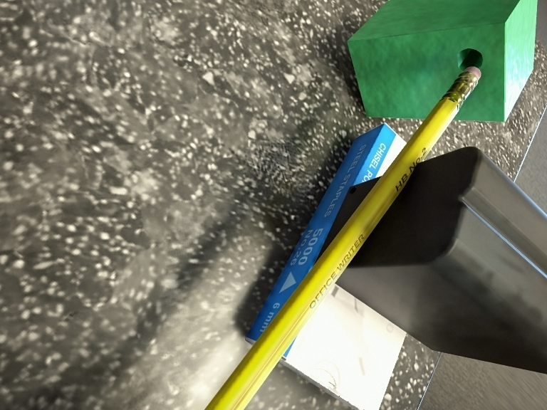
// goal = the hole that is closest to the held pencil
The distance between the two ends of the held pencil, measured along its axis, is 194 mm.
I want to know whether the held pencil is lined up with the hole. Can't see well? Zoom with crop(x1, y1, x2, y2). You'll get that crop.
crop(440, 20, 540, 120)
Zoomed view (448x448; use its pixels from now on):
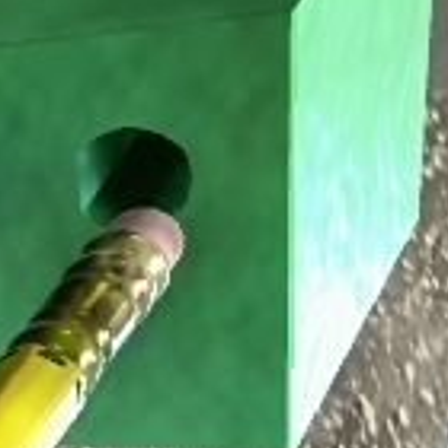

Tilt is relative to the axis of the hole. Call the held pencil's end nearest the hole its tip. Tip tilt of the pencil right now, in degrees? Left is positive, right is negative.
-2°

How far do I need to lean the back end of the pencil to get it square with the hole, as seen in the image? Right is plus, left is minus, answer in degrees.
2°

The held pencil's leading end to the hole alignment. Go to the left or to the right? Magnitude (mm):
Left, 3.8 mm

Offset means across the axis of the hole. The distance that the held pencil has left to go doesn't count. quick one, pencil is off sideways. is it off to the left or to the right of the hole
to the right

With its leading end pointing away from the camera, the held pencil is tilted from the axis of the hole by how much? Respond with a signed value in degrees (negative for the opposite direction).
-6

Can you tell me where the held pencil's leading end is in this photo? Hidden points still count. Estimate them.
(148, 235)

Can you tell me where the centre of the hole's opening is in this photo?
(129, 181)

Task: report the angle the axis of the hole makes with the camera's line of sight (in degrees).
32°

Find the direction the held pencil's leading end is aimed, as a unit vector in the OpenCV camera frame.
[0.62, -0.71, 0.33]

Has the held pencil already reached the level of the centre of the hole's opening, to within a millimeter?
No

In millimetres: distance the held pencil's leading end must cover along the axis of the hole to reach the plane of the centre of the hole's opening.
5.2 mm

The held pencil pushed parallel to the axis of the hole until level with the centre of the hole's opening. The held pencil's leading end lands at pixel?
(169, 204)
